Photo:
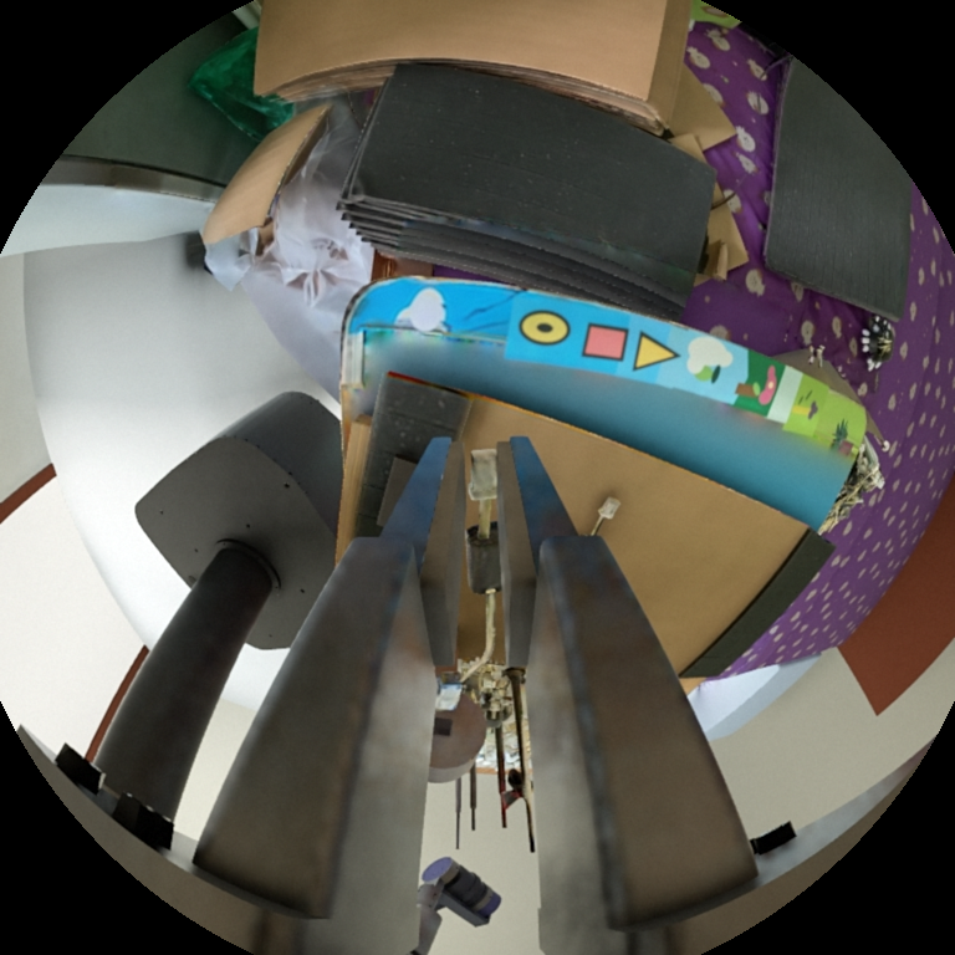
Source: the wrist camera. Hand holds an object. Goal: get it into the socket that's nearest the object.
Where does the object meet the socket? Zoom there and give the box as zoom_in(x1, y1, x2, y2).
zoom_in(380, 630, 510, 760)
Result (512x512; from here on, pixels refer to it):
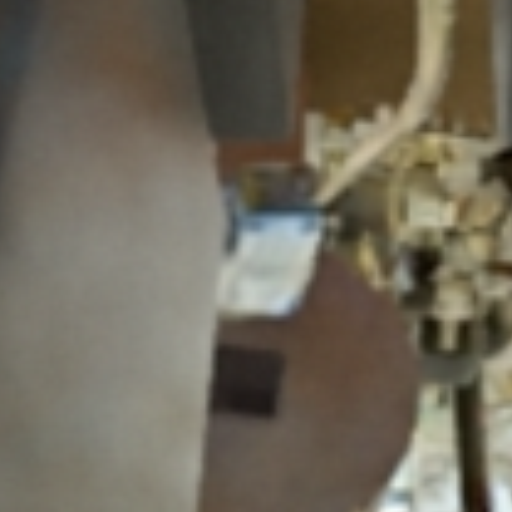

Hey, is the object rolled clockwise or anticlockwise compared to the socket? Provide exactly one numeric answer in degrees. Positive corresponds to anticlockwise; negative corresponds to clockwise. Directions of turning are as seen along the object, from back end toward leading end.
+15.6

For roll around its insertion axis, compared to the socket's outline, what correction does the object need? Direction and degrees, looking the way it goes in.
Clockwise 15.6°

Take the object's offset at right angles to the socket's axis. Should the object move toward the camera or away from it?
toward
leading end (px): (250, 287)
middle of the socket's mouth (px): (235, 380)
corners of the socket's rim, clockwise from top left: (190, 339), (287, 351), (281, 420), (181, 408)
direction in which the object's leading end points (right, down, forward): [-0.16, 0.86, 0.49]
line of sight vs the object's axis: 24.9°
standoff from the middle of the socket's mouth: 27.1 mm
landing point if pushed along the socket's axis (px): (237, 359)
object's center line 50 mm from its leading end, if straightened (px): (284, 95)
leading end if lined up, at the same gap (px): (248, 310)
